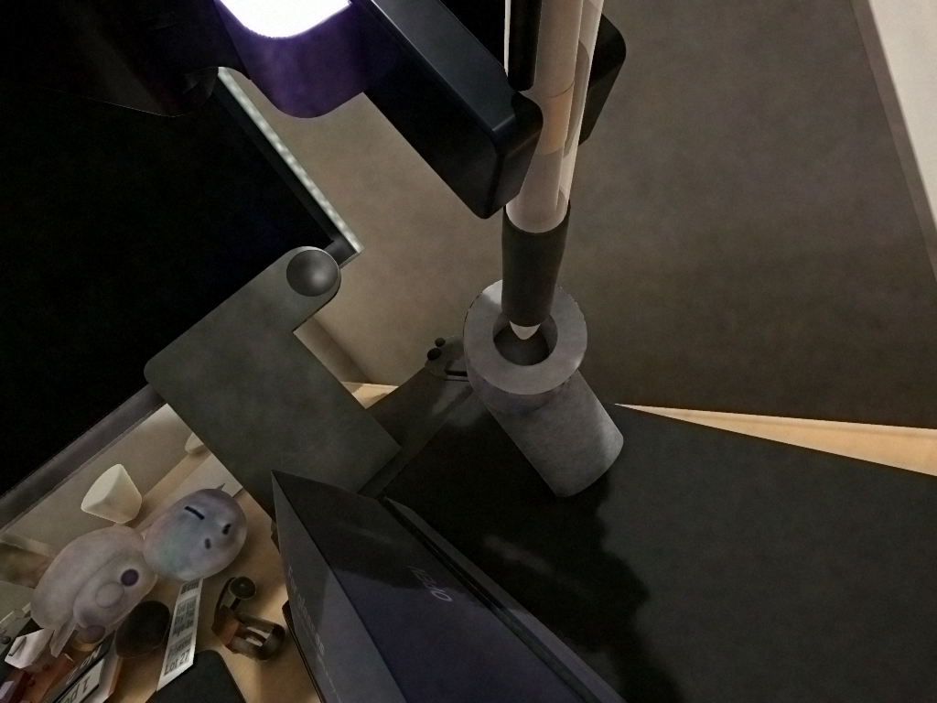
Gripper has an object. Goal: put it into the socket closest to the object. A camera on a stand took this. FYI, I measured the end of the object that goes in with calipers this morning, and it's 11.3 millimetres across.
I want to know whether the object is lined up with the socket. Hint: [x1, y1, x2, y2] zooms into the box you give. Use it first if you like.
[450, 230, 610, 390]
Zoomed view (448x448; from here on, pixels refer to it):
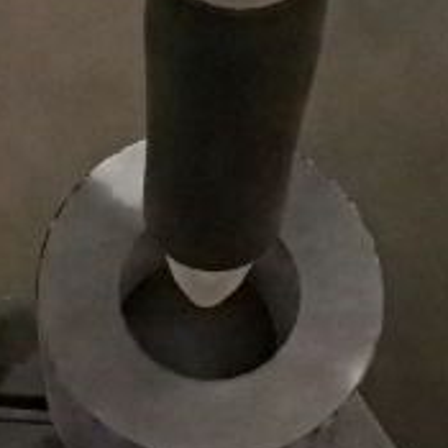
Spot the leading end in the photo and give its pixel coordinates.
[206, 288]
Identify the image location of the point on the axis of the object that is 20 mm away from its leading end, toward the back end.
[213, 194]
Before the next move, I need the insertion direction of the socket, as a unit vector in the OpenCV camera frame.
[0.02, 0.22, 0.97]
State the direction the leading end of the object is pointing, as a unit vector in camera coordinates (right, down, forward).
[0.06, 0.33, 0.94]
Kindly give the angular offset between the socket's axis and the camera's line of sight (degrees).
15
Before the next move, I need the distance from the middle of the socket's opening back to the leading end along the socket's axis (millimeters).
2.3
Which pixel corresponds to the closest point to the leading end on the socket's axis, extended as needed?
[211, 285]
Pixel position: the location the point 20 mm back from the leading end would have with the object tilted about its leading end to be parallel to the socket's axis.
[226, 222]
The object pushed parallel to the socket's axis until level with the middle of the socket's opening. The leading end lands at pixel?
[204, 294]
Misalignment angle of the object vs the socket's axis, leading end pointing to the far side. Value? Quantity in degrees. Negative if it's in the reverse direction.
-6
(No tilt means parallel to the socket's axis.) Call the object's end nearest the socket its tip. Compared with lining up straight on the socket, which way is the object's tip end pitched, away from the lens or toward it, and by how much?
Toward the lens, 6°
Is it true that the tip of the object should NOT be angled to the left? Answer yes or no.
no
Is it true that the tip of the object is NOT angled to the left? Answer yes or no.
yes
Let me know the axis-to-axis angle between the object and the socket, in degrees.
7
